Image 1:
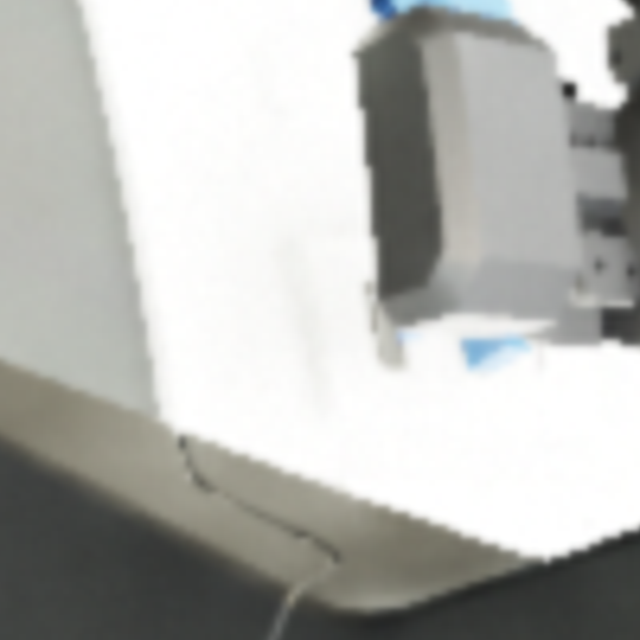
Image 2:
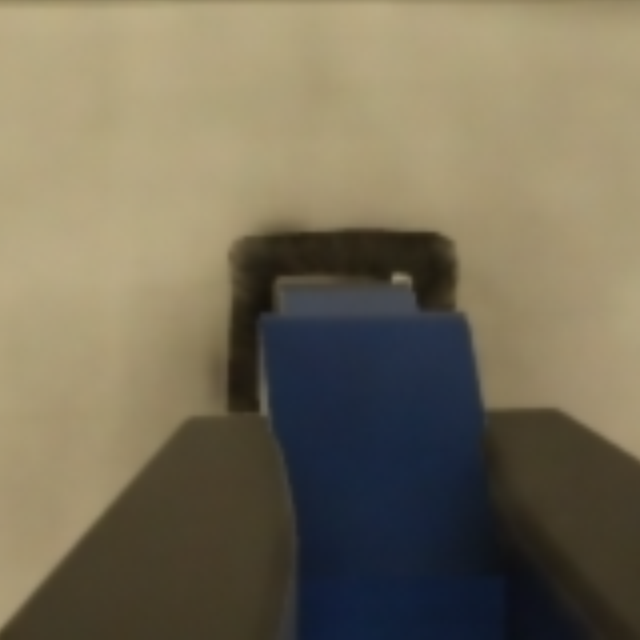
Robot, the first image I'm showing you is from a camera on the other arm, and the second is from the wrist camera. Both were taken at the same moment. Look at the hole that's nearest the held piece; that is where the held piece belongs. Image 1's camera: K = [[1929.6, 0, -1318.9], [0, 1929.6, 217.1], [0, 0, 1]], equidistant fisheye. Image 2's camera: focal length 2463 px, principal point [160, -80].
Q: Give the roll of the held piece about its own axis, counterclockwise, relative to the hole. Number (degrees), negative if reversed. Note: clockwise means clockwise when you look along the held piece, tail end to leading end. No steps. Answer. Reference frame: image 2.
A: 0
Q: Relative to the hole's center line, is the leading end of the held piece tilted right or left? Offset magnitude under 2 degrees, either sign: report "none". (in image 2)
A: none
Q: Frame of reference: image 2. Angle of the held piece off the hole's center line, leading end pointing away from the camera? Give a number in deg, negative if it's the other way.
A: -3
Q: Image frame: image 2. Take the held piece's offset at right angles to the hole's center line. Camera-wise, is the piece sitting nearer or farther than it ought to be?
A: nearer
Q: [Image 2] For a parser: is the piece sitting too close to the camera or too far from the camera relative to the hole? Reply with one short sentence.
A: It is too close to the camera.
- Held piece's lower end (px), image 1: [401, 307]
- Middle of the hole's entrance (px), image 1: [386, 326]
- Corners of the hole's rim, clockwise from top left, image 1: [369, 290], [388, 292], [402, 362], [383, 360]
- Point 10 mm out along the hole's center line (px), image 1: [409, 310]
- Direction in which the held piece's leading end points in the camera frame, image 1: [0.09, 0.37, 0.92]
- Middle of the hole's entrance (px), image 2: [343, 455]
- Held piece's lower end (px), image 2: [345, 462]
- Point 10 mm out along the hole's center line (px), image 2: [359, 512]
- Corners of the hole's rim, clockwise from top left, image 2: [271, 274], [413, 273], [414, 633], [273, 635]
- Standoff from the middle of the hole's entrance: 7.6 mm
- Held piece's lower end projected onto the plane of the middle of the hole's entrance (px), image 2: [333, 421]
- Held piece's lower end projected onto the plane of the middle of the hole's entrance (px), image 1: [383, 319]
